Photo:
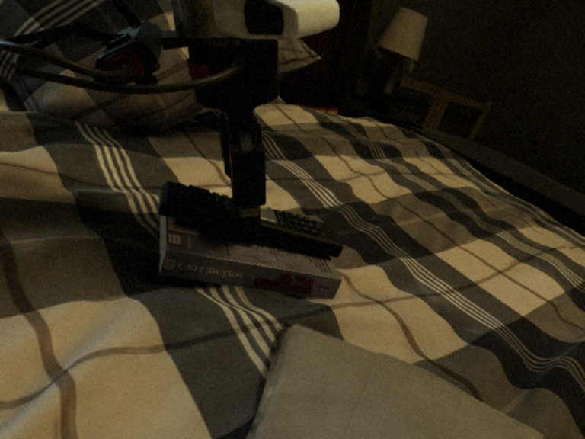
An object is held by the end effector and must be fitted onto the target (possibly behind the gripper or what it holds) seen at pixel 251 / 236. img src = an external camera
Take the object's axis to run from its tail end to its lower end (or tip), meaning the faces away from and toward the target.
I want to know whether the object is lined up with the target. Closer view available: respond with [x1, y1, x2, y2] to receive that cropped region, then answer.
[140, 10, 440, 310]
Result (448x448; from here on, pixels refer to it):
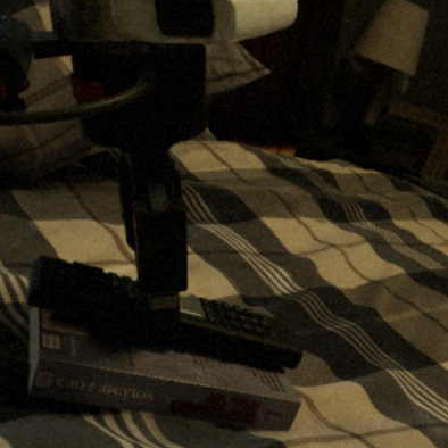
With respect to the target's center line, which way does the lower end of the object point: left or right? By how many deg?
Left, 1.8°
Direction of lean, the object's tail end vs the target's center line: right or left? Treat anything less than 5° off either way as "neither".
neither
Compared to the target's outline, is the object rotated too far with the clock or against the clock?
with
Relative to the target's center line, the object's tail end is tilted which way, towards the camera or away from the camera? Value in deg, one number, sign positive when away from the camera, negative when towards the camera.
0.4
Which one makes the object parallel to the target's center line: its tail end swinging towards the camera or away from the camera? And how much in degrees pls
Towards, 0.4°
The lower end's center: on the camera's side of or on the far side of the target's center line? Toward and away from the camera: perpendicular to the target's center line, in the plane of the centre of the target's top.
Far side
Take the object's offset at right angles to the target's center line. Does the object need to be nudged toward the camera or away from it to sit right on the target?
Toward it
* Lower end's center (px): (165, 327)
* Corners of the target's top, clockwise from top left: (37, 278), (258, 324), (303, 402), (38, 357)
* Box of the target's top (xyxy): [37, 278, 303, 402]
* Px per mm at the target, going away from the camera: 0.7
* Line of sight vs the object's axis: 65.2°
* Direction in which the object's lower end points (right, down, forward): [-0.36, 0.85, 0.37]
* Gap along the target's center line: 5 mm
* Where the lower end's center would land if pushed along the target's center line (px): (163, 333)
